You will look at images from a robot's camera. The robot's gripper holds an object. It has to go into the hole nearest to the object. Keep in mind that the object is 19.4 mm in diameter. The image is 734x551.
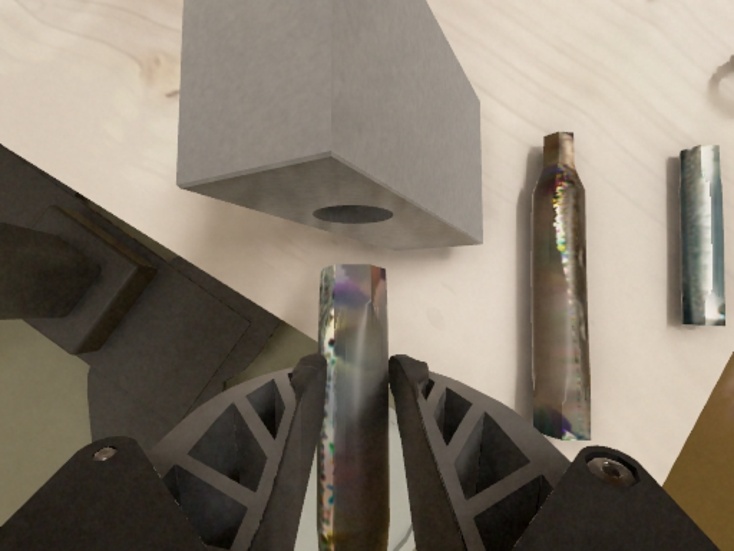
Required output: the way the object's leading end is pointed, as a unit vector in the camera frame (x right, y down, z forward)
[-0.01, -0.99, 0.13]

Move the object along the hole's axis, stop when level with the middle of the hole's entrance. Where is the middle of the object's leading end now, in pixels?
[353, 219]

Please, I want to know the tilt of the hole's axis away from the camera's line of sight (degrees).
77°

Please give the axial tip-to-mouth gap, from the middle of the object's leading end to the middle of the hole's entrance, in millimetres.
13.9 mm

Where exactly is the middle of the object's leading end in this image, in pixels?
[353, 268]

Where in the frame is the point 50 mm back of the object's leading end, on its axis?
[353, 456]

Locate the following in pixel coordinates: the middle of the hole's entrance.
[353, 215]

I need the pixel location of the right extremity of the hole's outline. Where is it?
[393, 215]

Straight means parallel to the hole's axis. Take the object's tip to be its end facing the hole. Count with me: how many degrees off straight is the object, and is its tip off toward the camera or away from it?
3 degrees, away from the camera.

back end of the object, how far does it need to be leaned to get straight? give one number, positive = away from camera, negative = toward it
+3°

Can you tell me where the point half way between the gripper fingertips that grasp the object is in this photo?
[354, 381]

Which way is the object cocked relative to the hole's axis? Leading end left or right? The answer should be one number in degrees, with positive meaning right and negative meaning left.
0

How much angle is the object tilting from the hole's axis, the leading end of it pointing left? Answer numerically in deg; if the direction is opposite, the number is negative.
0
